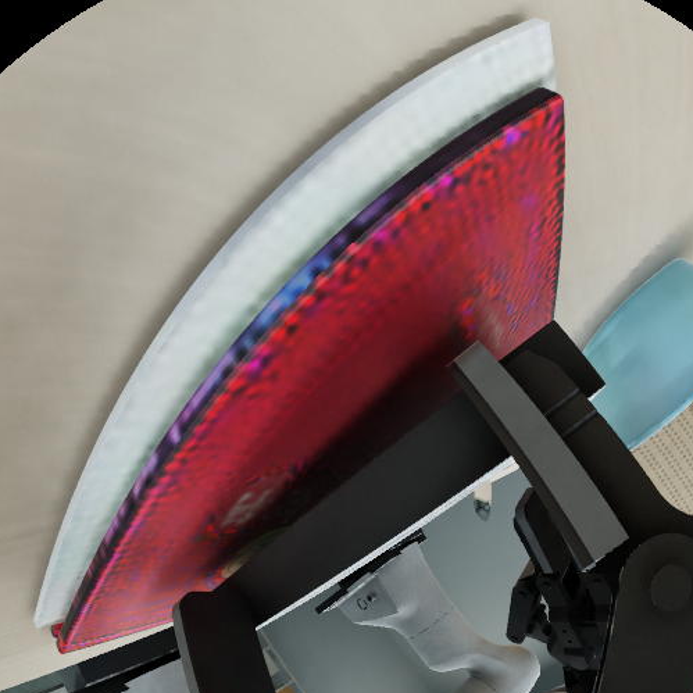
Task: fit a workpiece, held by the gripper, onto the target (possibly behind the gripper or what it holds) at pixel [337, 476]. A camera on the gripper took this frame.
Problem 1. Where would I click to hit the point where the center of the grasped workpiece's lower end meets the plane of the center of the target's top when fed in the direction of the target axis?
[355, 462]
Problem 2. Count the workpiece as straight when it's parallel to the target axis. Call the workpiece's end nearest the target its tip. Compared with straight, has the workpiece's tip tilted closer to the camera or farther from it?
Closer to the camera.
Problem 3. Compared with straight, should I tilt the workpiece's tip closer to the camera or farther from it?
Farther from the camera.
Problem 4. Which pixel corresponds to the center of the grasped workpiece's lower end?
[380, 495]
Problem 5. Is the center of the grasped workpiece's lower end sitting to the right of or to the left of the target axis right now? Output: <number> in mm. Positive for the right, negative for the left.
8.5
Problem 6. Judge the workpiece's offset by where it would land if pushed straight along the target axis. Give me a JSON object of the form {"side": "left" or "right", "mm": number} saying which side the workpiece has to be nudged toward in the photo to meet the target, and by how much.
{"side": "left", "mm": 8.5}
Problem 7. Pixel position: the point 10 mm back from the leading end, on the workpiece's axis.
[395, 518]
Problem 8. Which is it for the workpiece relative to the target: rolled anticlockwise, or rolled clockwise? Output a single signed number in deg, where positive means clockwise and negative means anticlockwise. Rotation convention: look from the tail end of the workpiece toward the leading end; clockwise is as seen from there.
-3
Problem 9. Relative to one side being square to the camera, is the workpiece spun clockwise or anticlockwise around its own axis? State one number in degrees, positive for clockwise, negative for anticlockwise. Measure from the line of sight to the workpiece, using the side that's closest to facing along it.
-22
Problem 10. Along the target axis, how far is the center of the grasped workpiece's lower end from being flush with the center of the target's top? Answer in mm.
15.7 mm
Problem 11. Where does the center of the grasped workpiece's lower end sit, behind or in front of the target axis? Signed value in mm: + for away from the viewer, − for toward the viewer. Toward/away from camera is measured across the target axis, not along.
-1.2
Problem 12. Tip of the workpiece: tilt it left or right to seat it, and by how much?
Left by 3°
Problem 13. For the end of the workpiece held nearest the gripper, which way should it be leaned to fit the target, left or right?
right
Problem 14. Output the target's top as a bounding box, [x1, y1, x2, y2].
[58, 91, 566, 656]
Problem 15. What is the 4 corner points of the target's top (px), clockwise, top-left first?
[566, 91], [554, 348], [279, 586], [58, 656]
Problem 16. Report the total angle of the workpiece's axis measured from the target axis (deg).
6
